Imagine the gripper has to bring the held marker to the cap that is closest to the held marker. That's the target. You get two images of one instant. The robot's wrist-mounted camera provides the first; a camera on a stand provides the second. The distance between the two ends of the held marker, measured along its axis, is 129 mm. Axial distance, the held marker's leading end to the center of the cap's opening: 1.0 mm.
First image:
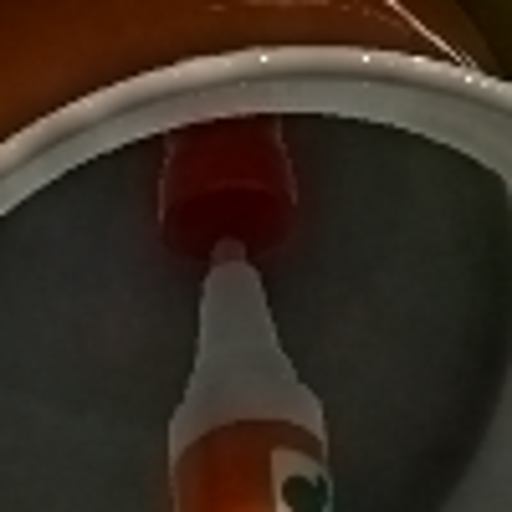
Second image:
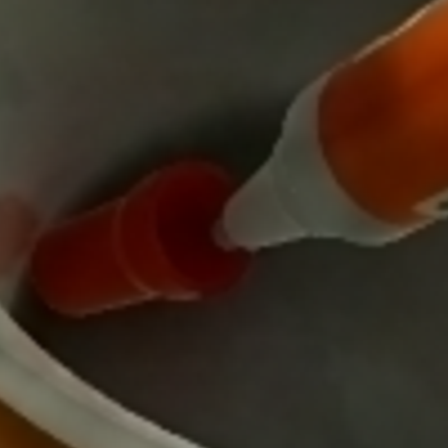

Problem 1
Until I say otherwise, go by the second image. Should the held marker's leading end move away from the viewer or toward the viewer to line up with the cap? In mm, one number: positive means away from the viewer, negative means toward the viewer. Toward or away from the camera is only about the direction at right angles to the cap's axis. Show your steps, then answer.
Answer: The second image: leading end at [222, 235], cap at [202, 226]
The first image: leading end at [227, 246], cap at [228, 224]
Let g be the gap along the axis, d the offset away from the second image's camera, and s the offset downward in the second image
s ≈ 1.6 mm
In the second image it looks 1.9 mm out along the axis: 0.65 g + 0.76 d - 0.01 s = 1.9
In the first image it looks -0.2 mm across the axis (right is positive): 0.63 d - 0.78 s = -0.2
Solving: g = 1.0 mm, d = 1.7 mm
Final answer: -1.7

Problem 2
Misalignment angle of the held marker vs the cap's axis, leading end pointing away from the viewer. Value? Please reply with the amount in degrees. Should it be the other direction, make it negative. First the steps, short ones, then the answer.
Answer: If it were straight, the held marker would be seen about 41° from end-on
It's seen about 35° from end-on
Its back end leans 41 - 35 = 6° toward the viewer, so its leading end points away from the viewer
Final answer: 6

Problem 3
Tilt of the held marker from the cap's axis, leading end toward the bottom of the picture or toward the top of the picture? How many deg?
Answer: 7° down
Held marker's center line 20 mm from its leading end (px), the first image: [241, 391]
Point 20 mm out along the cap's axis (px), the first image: [238, 391]
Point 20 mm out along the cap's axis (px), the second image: [328, 187]
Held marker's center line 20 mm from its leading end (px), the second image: [326, 177]
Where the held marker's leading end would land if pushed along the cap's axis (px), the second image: [217, 237]
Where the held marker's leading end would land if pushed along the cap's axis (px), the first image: [227, 238]
